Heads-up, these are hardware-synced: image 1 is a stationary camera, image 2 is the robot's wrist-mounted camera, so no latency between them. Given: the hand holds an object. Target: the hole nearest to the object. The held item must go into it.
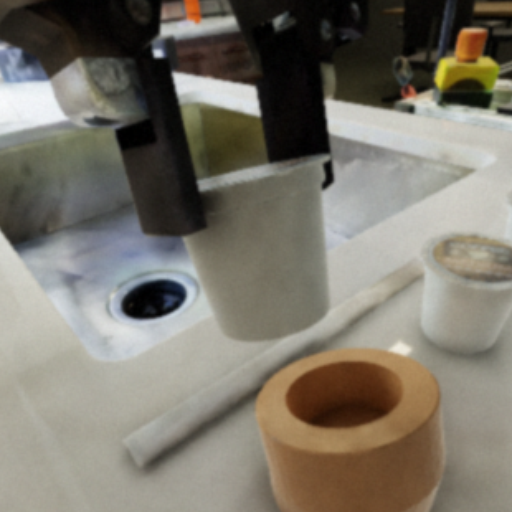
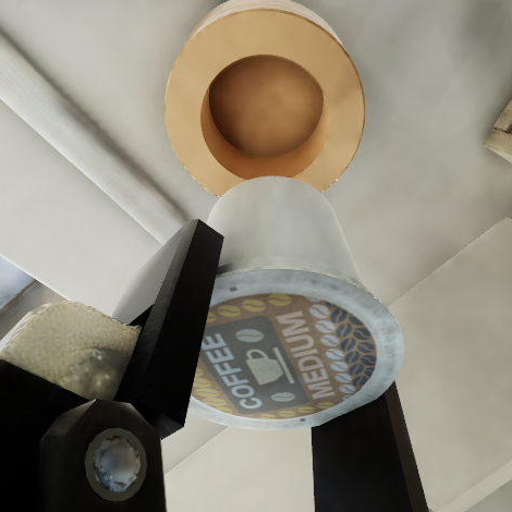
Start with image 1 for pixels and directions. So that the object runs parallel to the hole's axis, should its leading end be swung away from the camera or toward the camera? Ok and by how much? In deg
Toward, 0.8 deg
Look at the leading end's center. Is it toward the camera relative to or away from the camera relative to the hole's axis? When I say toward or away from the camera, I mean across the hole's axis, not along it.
Toward
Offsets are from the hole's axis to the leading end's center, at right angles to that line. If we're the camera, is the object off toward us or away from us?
toward us
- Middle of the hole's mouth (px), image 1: (342, 390)
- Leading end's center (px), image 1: (274, 315)
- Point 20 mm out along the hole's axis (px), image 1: (333, 340)
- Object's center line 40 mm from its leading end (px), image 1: (245, 191)
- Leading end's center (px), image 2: (272, 233)
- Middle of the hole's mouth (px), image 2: (265, 125)
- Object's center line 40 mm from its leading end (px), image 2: (274, 346)
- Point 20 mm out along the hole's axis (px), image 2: (263, 151)
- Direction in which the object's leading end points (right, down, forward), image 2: [-0.02, -0.64, 0.77]
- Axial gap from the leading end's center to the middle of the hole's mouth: 34.4 mm
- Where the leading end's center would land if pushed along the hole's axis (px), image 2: (272, 175)
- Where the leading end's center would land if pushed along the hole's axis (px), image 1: (294, 405)
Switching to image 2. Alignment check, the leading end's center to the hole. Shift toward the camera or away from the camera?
Toward
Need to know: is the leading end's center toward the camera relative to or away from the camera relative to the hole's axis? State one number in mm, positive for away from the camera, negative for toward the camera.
17.8
